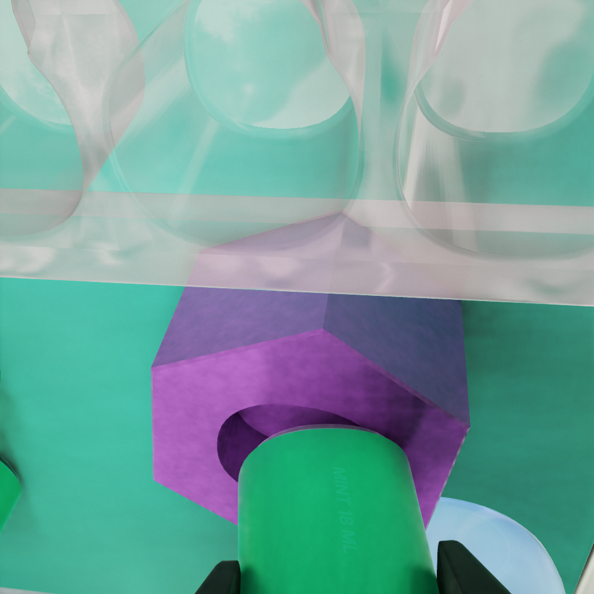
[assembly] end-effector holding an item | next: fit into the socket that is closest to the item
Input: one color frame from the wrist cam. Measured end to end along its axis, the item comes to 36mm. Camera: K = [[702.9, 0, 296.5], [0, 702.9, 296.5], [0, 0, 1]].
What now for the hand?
Tilt the item's rear end 11° left, pivoting on its leading end. Move the item 4.5 mm left and 4.4 mm to the far side. Then push it straight in.
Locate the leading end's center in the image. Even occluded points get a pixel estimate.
(321, 461)
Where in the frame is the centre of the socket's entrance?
(297, 457)
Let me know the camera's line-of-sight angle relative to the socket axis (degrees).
52
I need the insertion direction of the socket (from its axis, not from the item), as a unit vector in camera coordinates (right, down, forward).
[0.14, -0.62, 0.77]
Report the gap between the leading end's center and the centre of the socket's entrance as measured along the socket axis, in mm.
3.5
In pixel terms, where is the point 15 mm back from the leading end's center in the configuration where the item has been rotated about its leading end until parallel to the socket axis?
(311, 533)
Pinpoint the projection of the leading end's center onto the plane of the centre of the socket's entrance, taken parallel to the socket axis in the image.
(323, 446)
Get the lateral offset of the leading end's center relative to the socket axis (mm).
6.3
